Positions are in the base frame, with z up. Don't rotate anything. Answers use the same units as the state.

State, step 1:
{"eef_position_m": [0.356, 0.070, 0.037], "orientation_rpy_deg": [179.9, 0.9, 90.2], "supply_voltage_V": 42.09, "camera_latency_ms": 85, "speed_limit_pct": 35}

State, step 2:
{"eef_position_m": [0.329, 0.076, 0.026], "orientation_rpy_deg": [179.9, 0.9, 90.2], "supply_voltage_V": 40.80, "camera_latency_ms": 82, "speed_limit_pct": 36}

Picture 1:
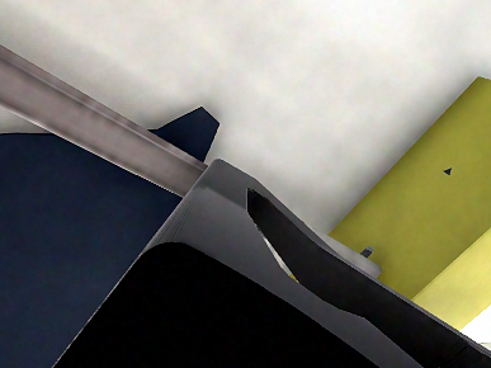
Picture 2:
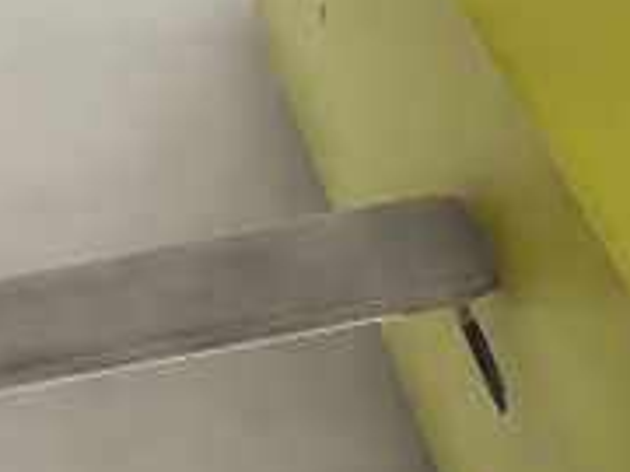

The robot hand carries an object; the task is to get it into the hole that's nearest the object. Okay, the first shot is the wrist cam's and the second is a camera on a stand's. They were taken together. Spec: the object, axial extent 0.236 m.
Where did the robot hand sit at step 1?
[0.356, 0.070, 0.037]

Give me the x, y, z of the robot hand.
[0.329, 0.076, 0.026]
